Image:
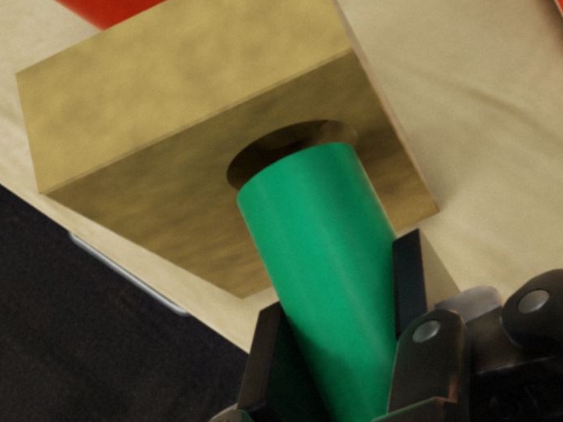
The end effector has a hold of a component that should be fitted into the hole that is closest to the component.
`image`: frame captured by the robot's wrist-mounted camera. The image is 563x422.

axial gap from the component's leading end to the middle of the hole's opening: 4.1 mm
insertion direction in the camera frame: [-0.33, -0.84, 0.43]
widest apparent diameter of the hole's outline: 137 px
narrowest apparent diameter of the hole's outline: 61 px
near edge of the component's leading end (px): (288, 154)
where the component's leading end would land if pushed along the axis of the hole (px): (290, 160)
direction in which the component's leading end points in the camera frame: [-0.42, -0.85, 0.32]
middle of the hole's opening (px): (293, 158)
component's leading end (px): (295, 175)
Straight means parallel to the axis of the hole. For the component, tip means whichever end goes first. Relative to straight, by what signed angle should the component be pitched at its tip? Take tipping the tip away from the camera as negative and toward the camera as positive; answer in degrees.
-6.9°
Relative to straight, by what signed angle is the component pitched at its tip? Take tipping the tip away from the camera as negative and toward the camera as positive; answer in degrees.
+6.9°
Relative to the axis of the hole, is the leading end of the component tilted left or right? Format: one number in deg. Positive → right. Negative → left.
-4.9
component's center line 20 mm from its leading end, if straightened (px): (323, 253)
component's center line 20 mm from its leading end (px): (331, 253)
